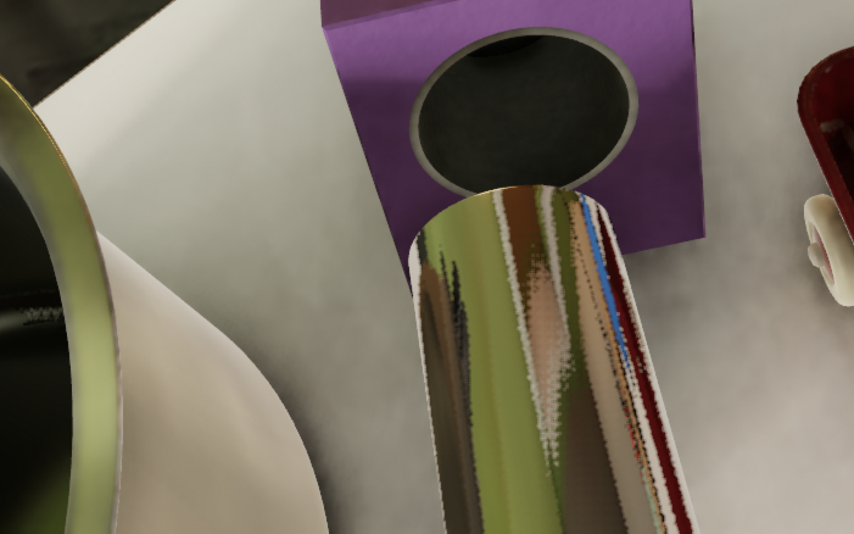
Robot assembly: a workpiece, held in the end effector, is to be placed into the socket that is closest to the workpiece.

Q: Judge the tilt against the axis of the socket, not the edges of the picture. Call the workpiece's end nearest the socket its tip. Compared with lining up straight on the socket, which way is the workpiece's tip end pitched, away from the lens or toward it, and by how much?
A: Toward the lens, 8°

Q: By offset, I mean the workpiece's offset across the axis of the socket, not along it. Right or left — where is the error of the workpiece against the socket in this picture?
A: Left

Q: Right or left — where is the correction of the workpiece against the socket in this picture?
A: Right

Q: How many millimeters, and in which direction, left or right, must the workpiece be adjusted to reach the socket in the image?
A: 5.9 mm, right
